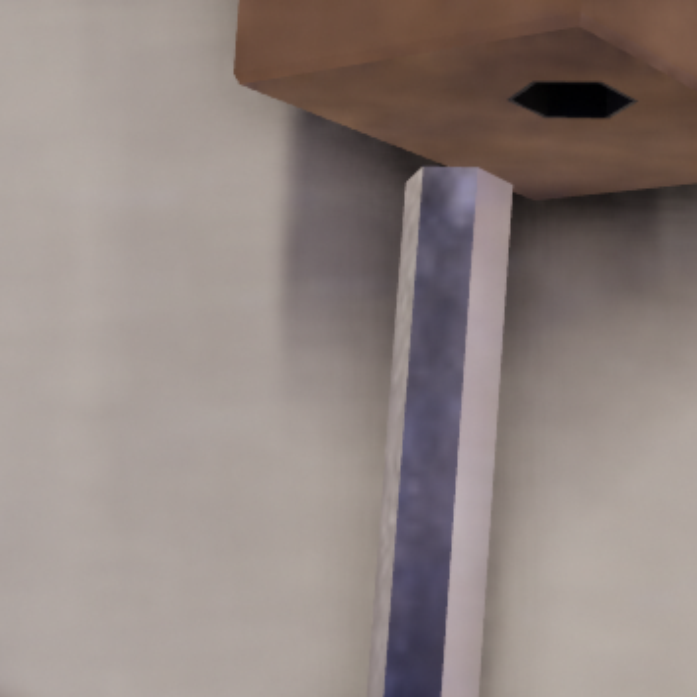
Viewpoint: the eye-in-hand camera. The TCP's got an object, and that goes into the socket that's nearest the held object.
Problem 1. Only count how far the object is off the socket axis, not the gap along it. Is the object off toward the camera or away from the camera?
toward the camera
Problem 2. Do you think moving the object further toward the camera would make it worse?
Yes
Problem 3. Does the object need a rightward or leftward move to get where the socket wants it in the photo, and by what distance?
Rightward, 6 mm
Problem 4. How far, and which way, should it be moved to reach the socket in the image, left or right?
6 mm right
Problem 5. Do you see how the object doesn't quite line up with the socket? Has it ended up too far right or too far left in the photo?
It's ended up too far left.
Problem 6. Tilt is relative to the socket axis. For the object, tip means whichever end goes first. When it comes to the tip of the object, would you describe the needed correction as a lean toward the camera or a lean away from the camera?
Toward
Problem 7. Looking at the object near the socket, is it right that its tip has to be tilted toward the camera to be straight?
Yes
